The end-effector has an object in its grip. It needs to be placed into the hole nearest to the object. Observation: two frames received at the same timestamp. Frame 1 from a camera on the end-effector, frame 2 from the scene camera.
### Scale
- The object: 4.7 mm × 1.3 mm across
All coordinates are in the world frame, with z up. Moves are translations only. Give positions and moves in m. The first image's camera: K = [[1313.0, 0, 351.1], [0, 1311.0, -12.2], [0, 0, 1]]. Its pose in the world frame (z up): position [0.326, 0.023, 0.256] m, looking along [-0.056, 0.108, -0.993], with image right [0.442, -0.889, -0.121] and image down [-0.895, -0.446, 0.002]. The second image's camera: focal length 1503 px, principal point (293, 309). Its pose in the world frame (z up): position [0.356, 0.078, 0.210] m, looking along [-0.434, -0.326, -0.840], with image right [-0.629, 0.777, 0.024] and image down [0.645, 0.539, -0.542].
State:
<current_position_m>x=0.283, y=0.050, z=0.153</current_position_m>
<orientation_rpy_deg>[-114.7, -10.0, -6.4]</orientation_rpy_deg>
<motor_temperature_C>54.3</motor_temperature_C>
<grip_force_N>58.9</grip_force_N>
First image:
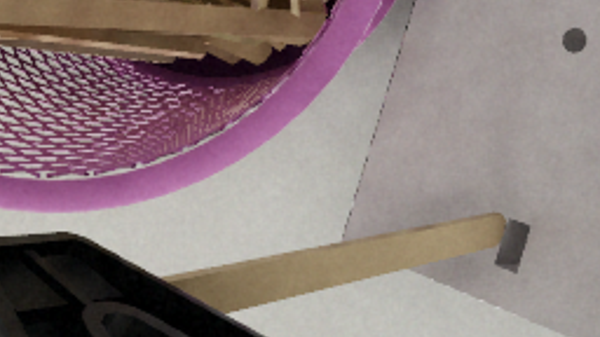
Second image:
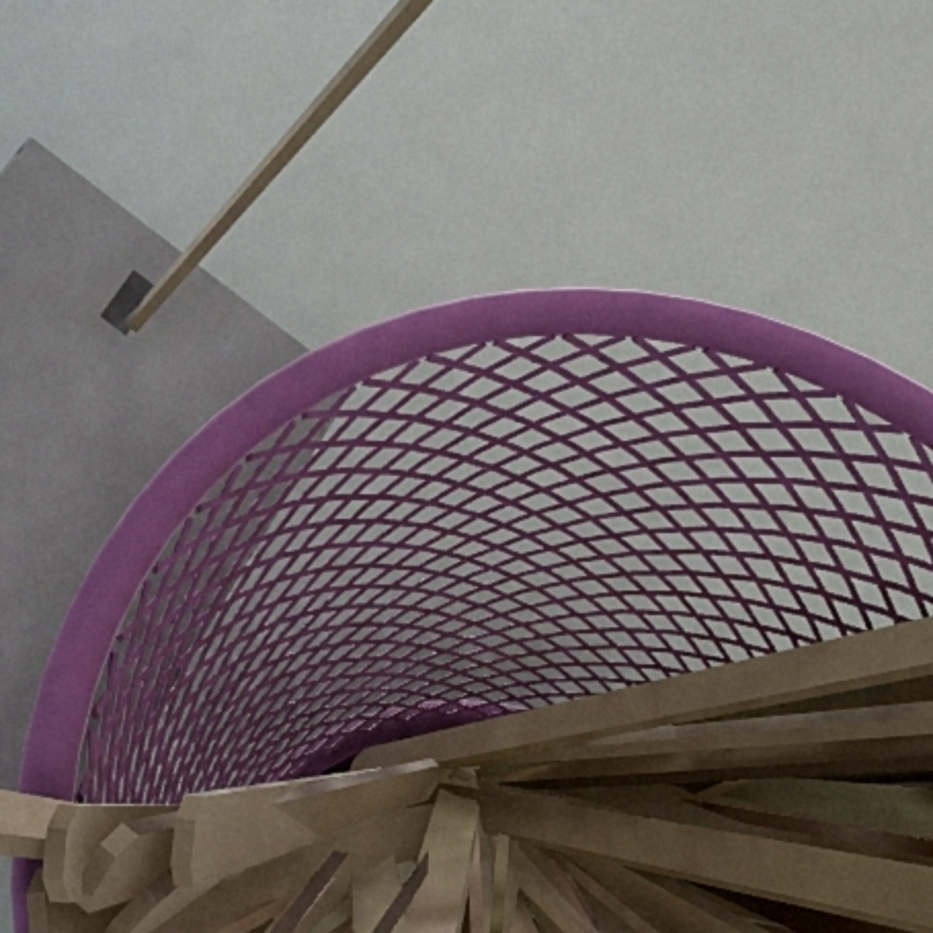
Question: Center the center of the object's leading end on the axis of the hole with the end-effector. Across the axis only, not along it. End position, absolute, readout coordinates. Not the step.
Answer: x=0.281, y=0.048, z=0.154
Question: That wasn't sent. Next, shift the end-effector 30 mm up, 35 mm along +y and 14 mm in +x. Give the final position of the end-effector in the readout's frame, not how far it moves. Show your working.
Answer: Now at x=0.283, y=0.050, z=0.153
Move by x=0.014, y=0.035, z=0.030
x: 0.283 + 0.014 = 0.297
y: 0.050 + 0.035 = 0.085
z: 0.153 + 0.030 = 0.183
=> x=0.297, y=0.085, z=0.183
